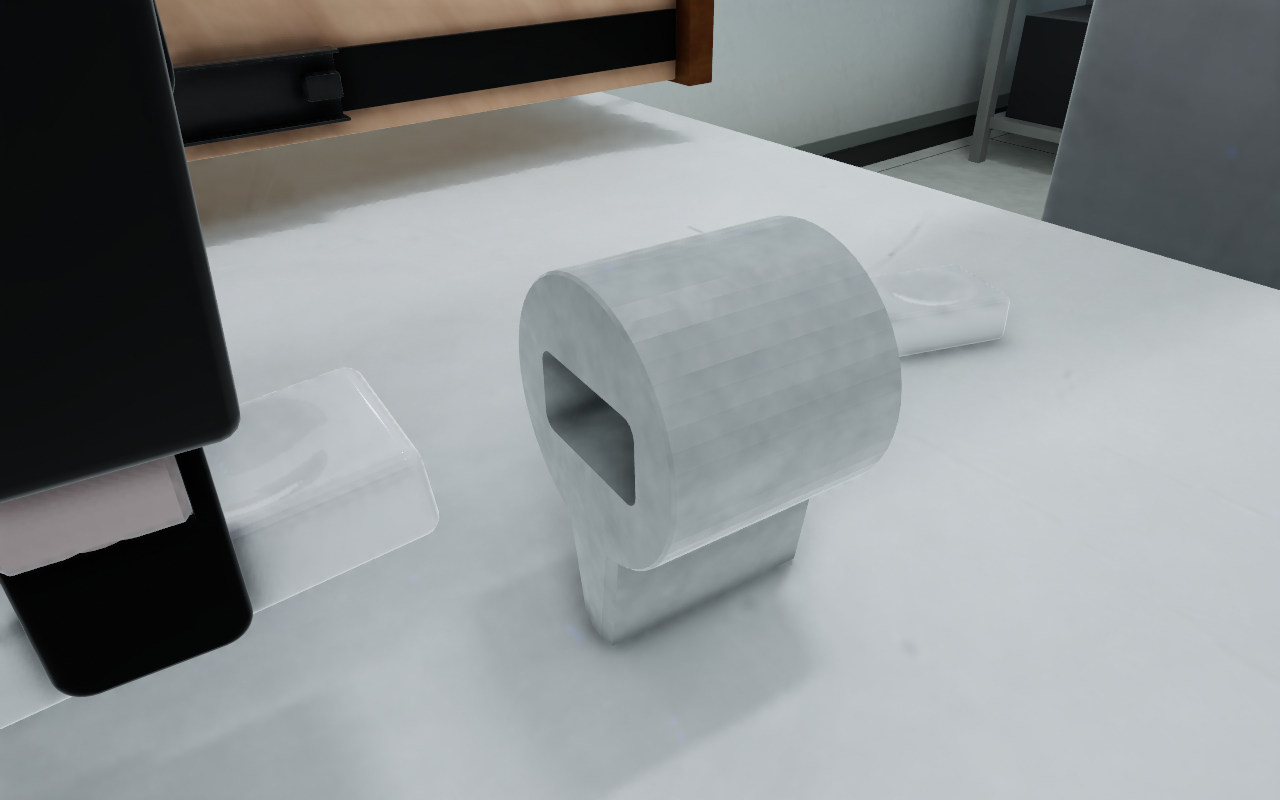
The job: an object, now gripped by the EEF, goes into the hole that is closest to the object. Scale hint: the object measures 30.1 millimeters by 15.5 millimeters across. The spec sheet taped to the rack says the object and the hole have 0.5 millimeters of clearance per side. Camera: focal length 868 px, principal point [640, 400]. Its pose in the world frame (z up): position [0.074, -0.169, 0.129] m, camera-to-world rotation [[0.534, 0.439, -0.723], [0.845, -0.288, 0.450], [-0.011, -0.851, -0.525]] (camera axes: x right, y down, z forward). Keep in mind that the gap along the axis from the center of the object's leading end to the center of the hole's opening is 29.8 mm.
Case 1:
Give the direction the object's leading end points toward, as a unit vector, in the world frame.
[-0.01, 1.00, 0.08]

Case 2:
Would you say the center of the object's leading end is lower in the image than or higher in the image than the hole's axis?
Higher

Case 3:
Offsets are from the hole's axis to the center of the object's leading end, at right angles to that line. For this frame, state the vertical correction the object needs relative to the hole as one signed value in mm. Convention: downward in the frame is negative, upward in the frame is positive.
-6.9 mm

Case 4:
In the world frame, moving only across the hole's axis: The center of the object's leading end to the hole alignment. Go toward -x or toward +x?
+x

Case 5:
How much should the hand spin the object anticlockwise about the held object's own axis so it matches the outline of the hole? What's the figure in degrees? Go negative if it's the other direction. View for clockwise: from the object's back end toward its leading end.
2

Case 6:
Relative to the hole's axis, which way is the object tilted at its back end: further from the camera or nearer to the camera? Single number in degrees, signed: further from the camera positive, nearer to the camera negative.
2

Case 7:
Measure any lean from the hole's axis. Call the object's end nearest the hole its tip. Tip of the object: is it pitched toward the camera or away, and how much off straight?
Toward, 2°

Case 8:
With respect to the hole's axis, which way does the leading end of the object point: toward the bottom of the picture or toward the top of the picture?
Up

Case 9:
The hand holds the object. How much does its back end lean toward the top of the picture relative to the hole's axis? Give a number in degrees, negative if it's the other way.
-4

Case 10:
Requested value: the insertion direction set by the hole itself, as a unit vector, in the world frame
[0.00, 1.00, 0.00]

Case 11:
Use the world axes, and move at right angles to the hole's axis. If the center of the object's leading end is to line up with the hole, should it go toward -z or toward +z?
-z

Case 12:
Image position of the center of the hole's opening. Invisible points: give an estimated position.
[586, 424]

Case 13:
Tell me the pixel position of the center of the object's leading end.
[400, 440]

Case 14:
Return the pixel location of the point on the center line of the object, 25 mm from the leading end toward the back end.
[230, 508]

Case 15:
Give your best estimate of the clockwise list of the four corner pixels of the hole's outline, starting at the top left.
[540, 345], [634, 426], [635, 512], [546, 423]

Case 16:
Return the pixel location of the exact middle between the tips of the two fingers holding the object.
[146, 575]

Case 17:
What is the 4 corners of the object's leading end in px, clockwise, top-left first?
[357, 359], [427, 453], [447, 530], [378, 431]

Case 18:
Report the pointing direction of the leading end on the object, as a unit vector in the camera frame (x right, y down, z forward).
[0.83, -0.36, 0.42]

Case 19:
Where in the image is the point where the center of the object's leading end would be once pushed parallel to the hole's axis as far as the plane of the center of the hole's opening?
[572, 386]

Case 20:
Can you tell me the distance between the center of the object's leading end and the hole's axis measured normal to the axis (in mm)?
6.9
